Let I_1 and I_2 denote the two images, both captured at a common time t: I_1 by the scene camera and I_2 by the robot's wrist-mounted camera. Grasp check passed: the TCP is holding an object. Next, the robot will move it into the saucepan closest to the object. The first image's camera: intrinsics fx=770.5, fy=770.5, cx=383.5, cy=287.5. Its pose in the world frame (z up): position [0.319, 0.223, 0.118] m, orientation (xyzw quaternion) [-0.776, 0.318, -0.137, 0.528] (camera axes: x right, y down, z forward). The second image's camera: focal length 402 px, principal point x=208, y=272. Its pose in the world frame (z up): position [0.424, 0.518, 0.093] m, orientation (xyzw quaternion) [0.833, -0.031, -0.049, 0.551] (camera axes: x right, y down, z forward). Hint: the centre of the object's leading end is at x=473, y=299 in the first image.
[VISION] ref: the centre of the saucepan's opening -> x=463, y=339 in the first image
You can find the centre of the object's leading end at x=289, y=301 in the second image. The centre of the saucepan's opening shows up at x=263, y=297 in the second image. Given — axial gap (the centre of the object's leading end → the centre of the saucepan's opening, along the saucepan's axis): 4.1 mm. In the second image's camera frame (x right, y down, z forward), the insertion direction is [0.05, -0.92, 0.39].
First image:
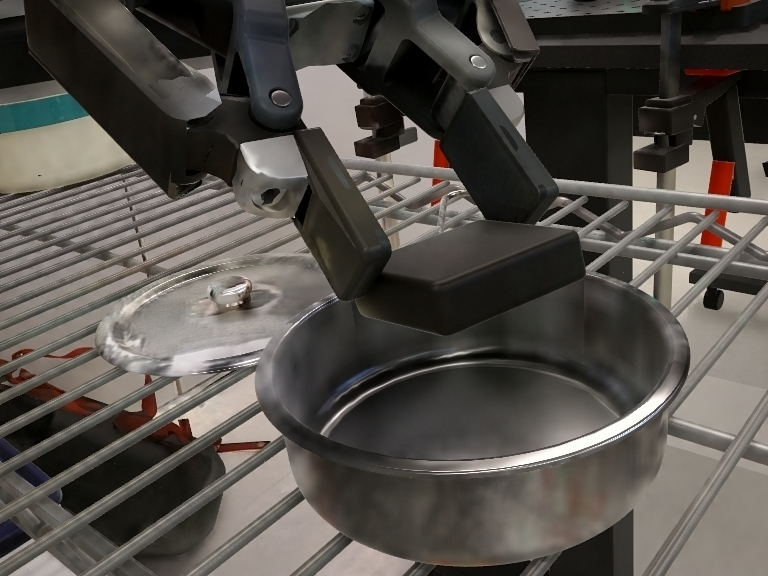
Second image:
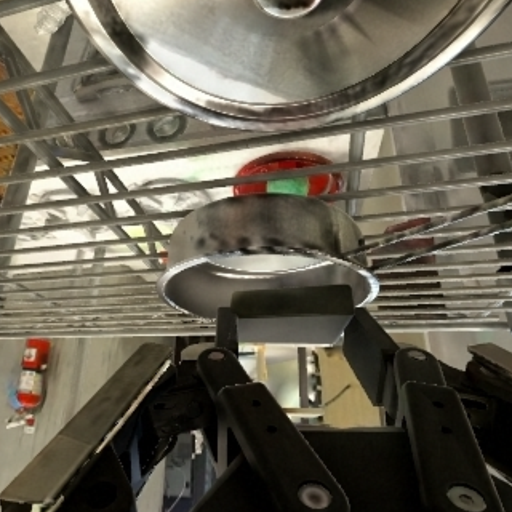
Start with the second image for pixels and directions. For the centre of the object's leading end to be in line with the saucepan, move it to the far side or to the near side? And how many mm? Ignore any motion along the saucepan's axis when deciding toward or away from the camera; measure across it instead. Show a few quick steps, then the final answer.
The second image: leading end at x=289, y=301, saucepan at x=263, y=297
The first image: leading end at x=473, y=299, saucepan at x=463, y=339
Let g be the gap along the axis, d the offset away from the second image's camera, and s the offset to the right in the second image
s ≈ 11.3 mm
In the second image it looks 1.6 mm out along the axis: 0.94 g + 0.33 d - 0.01 s = 1.6
In the first image it looks 3.2 mm across the axis (right is positive): 0.72 d + 0.69 s = 3.2
Solving: g = 4.1 mm, d = -6.4 mm
Final answer: far side, 6.4 mm
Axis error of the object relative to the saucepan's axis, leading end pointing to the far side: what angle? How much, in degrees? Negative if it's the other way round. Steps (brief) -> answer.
If it were straight, the object would be seen about 71° from end-on
It's seen about 66° from end-on
Its rear end leans 71 - 66 = 5° to the near side, so its leading end points to the far side
Final answer: +5
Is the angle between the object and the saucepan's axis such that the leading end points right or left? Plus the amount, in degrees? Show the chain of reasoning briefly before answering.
Leading end at x=289, y=301
10 mm back along its center line: x=291, y=322
If it were straight, that would be at x=290, y=323
The difference has a component of 1.3 px right
At about 2.39 px/mm, that's 1.3 / 2.39 = 0.5 mm
Its rear end leans asin(0.5 / 10) = 3° that way, so its leading end points left
Final answer: left, 3 deg
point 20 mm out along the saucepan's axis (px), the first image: x=456, y=261
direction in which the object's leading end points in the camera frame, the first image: [0.15, 0.94, 0.30]
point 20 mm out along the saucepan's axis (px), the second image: x=264, y=340
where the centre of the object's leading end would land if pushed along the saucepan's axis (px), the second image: x=289, y=292
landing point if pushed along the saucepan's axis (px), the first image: x=474, y=314
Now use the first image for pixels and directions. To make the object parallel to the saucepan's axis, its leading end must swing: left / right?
left
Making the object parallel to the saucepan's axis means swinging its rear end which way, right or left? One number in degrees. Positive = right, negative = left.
+2
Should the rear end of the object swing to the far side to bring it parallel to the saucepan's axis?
no
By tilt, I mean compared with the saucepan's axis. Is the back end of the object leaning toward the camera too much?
No
